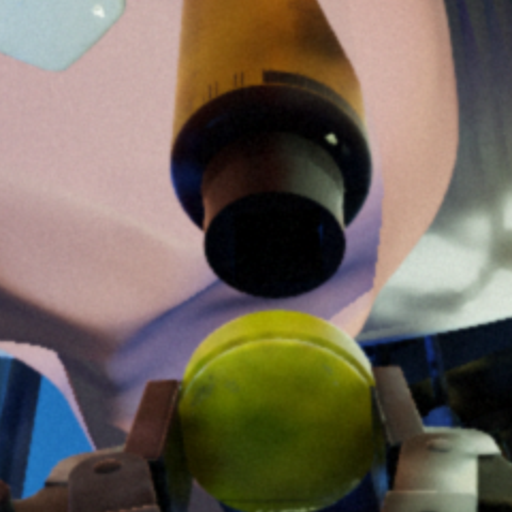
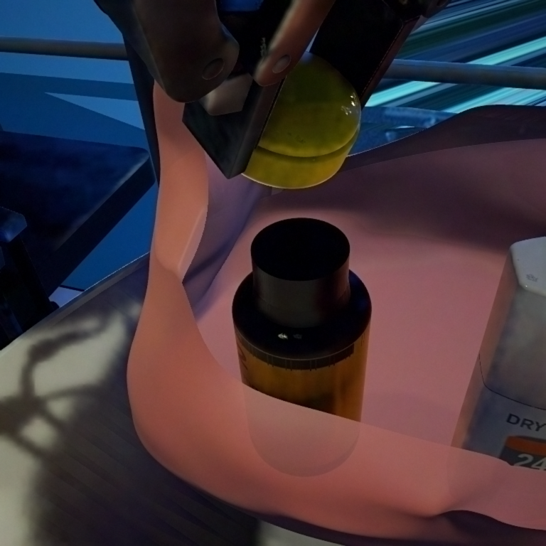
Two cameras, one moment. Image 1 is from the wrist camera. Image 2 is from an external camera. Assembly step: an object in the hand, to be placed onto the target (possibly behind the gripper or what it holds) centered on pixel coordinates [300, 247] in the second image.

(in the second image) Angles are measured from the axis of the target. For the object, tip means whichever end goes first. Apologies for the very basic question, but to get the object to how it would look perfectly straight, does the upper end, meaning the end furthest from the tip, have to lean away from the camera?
Yes
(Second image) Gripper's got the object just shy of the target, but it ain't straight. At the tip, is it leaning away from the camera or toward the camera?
Away
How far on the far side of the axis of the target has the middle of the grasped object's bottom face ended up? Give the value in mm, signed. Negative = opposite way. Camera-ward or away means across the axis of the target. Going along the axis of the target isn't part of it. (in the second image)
+6.5
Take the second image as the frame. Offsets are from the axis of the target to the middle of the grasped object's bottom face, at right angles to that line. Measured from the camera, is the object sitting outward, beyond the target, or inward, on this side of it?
Outward
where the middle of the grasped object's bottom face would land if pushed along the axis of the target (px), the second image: [283, 235]
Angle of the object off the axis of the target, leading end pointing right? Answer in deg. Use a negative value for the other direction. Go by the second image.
-15
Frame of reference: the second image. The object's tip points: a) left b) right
a
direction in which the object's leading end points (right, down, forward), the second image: [-0.21, 0.50, 0.84]
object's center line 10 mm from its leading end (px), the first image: [279, 425]
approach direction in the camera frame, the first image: [-0.08, -0.79, 0.61]
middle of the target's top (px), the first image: [275, 248]
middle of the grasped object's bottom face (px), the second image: [279, 132]
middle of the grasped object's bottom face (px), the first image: [279, 400]
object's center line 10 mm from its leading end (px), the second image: [287, 106]
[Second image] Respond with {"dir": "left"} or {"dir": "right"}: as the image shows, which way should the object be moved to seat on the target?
{"dir": "right"}
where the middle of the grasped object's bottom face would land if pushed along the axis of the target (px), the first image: [275, 275]
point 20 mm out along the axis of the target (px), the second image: [298, 195]
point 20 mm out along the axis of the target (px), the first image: [277, 312]
